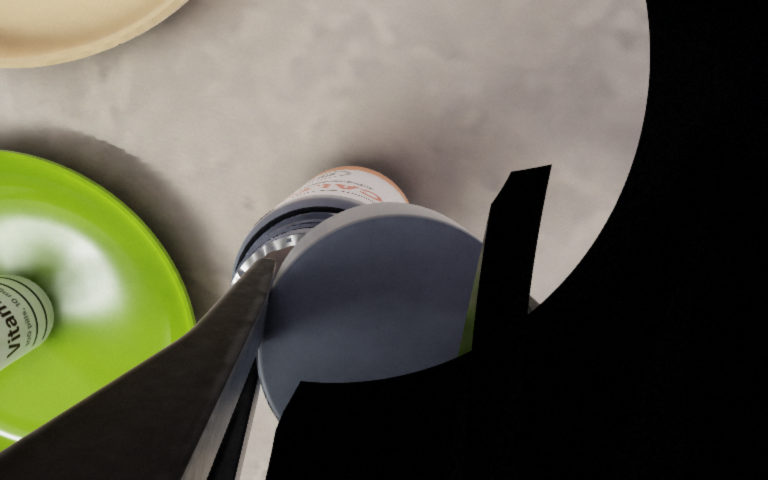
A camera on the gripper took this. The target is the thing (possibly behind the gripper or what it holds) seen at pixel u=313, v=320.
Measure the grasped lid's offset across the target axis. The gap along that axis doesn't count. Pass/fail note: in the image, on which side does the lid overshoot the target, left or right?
Right
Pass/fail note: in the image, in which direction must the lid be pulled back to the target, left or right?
Left
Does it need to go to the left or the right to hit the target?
left
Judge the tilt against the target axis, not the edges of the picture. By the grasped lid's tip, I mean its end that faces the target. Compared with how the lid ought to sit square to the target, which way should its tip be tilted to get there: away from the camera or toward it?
Toward it
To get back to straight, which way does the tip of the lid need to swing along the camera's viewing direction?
Toward the camera
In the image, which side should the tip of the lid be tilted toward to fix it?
Right
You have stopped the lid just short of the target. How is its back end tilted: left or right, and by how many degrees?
Right, 6°
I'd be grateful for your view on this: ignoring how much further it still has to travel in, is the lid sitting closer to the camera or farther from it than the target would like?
closer
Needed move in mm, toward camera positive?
-8.3 mm
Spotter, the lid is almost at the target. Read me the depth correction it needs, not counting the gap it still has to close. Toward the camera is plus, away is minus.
-8.3 mm
